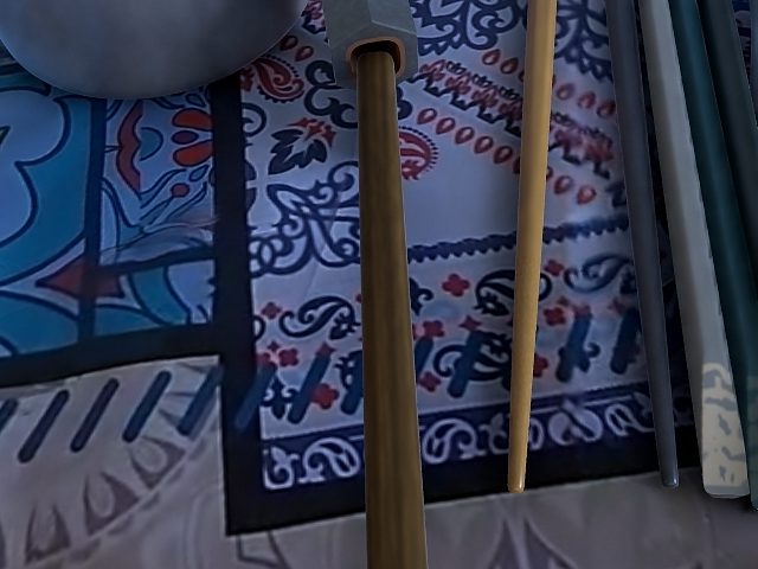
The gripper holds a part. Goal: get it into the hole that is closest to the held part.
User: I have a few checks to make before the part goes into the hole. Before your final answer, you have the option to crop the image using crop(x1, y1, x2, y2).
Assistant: crop(300, 0, 500, 200)
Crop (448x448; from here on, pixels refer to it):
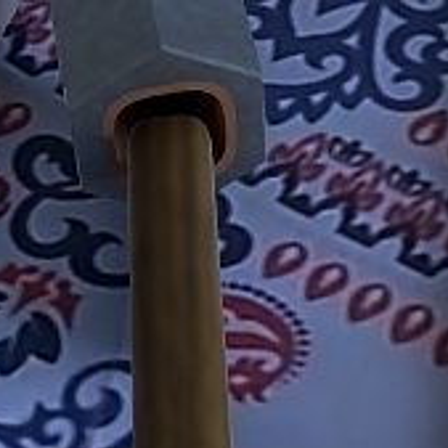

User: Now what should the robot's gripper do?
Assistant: Swing the part's back end 5.7° right and 10.0° away from the camera, pivoting on its leading end. Then guide it straight in.
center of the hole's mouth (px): (170, 136)
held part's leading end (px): (169, 146)
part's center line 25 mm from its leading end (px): (178, 335)
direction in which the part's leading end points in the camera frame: [-0.03, -0.75, 0.66]
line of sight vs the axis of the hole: 43.3°
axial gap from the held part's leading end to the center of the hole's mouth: 1 mm
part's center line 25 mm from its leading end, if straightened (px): (218, 369)
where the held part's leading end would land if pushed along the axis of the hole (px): (168, 142)
